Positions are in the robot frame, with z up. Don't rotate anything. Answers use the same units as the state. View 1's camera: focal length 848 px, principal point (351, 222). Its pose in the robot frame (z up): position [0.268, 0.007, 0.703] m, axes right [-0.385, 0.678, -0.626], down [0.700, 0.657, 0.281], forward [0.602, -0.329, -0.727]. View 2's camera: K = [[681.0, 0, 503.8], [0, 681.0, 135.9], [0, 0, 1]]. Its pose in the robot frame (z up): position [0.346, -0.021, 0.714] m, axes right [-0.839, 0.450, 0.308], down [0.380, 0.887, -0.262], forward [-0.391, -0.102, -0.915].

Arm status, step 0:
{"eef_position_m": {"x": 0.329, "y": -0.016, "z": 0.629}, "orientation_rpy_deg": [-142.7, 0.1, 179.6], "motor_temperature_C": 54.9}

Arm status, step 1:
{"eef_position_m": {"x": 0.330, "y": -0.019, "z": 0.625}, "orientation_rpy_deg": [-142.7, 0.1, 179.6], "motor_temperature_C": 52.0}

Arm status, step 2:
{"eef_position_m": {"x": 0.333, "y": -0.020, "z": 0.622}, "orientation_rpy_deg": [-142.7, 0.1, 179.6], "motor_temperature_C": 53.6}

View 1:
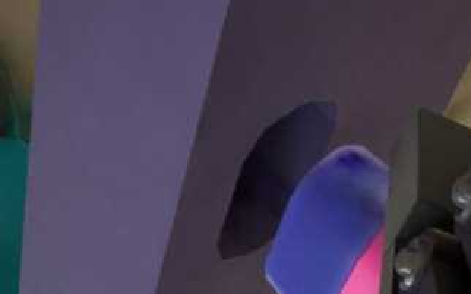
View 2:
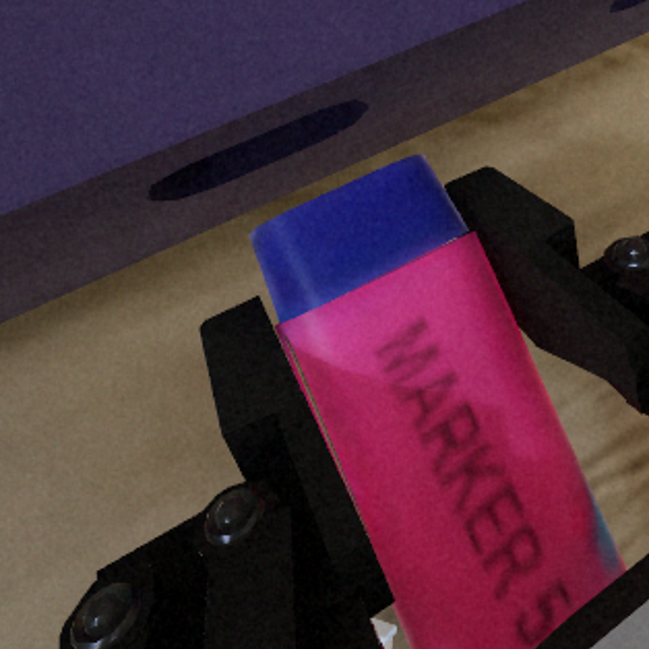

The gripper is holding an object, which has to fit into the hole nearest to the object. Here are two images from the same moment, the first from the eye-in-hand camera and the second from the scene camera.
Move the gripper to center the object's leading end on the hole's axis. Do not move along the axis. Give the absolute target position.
{"x": 0.338, "y": -0.020, "z": 0.616}
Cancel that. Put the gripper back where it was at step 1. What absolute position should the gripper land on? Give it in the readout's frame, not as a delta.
{"x": 0.330, "y": -0.019, "z": 0.625}
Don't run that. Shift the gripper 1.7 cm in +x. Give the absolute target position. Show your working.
Now at {"x": 0.333, "y": -0.020, "z": 0.622}
Move by {"x": 0.017, "y": 0.000, "z": 0.000}
x: 0.333 + 0.017 = 0.350
y: -0.020 + 0.000 = -0.020
z: 0.622 + 0.000 = 0.622
So: {"x": 0.350, "y": -0.020, "z": 0.622}
